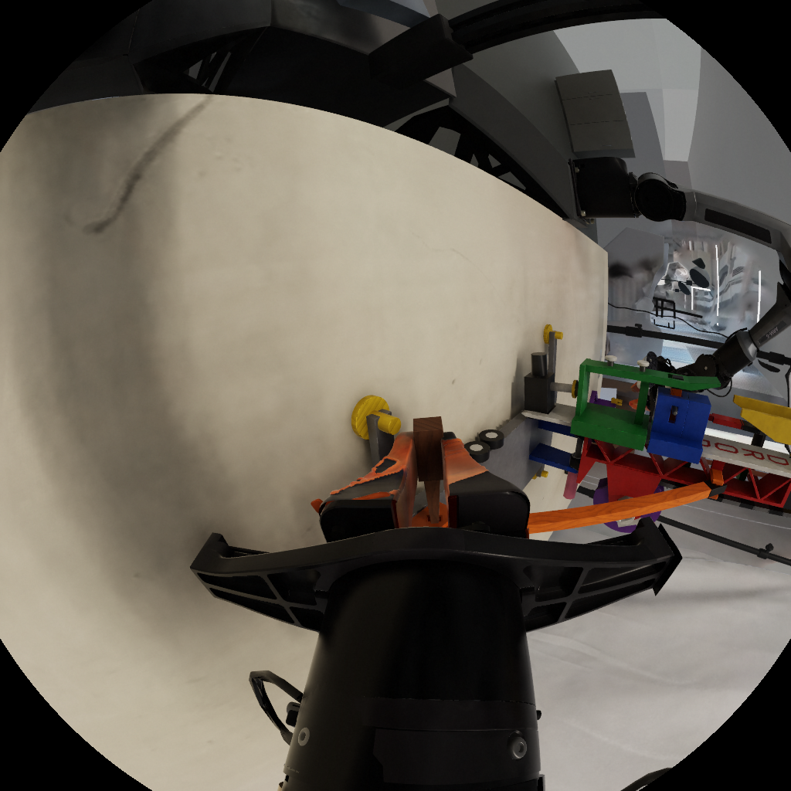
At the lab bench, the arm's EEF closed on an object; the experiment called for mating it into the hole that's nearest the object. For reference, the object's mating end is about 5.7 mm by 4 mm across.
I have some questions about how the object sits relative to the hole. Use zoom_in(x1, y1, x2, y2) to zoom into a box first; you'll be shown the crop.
zoom_in(370, 470, 470, 570)
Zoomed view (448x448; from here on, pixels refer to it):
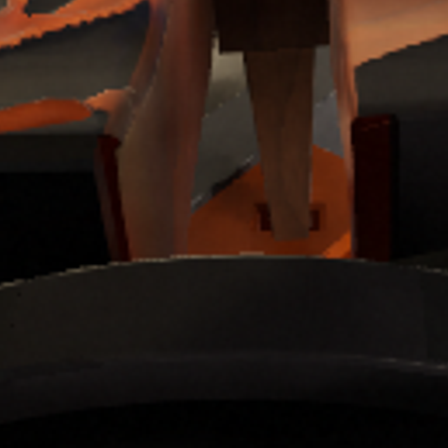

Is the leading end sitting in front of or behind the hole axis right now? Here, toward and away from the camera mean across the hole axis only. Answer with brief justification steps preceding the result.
Leading end at (290, 230), hole at (289, 217)
Gap along the axis ≈ 1.2 mm
Pushed straight in, it lands at (291, 236)
Its miss has a component of 19.6 px toward the viewer
Scale that way ≈ 4.79 px/mm
Offset = 19.6 / 4.79 = 4.1 mm
Final answer: In front

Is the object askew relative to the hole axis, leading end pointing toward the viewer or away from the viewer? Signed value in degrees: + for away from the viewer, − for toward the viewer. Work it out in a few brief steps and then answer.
If it were straight, the object would be seen about 47° from end-on
It's seen about 40° from end-on
Its tail end leans 47 - 40 = 7° toward the viewer, so its leading end points away from the viewer
Final answer: 7

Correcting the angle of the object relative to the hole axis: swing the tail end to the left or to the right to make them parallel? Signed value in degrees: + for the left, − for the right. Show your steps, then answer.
Leading end at (290, 230)
30 mm back along its center line: (280, 77)
If it were straight, that would be at (281, 59)
The difference has a component of 1.7 px to the left
At about 8.06 px/mm, that's 1.7 / 8.06 = 0.2 mm
Its tail end leans asin(0.2 / 30) = 0° that way
Final answer: 0

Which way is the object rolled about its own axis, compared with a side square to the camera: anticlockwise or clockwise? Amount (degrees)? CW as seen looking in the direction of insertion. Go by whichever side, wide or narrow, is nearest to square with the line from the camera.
Unclear from this view: somewhere between 4 degrees clockwise and 26 degrees anticlockwise. I'd look again from closer, or from another side.

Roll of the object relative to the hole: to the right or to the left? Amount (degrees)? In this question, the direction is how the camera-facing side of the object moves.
Hard to tell from this view: probably between 15 degrees left and 15 degrees right. I'd look again from closer, or from another side.
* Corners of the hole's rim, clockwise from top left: (258, 206), (320, 204), (320, 227), (256, 229)
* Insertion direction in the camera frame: [0.11, 0.93, 0.35]
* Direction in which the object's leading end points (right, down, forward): [0.12, 0.88, 0.45]
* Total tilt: 7 degrees
